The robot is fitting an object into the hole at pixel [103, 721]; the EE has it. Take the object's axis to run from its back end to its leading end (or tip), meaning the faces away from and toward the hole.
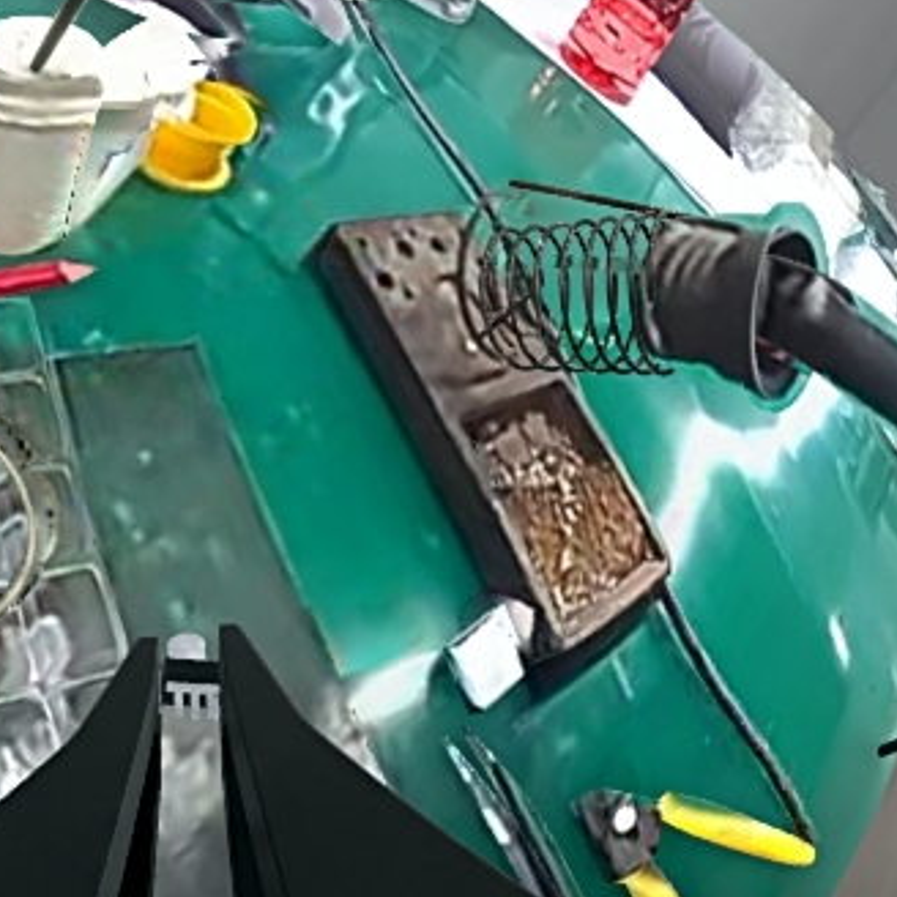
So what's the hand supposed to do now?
Tilt the object's back end 16 degrees toward the bottom of the picture, pivoting on its leading end. Shift the object 9.2 mm to the left and 3.1 mm toward the bottom of the picture. Then slide it straight in.

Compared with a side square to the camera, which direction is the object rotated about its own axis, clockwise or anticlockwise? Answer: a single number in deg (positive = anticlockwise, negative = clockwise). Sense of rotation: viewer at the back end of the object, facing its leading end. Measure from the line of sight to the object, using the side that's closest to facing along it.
28

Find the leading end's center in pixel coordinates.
(181, 694)

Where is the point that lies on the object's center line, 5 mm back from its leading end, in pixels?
(188, 682)

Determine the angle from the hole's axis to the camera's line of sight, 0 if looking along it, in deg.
10 degrees

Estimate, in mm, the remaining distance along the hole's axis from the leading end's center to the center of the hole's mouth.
Unclear when looking along the axis: probably 22 to 38 mm. A look from the side would help.

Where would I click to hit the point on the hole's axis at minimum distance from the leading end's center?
(127, 709)

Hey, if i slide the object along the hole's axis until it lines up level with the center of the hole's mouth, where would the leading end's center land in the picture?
(148, 709)
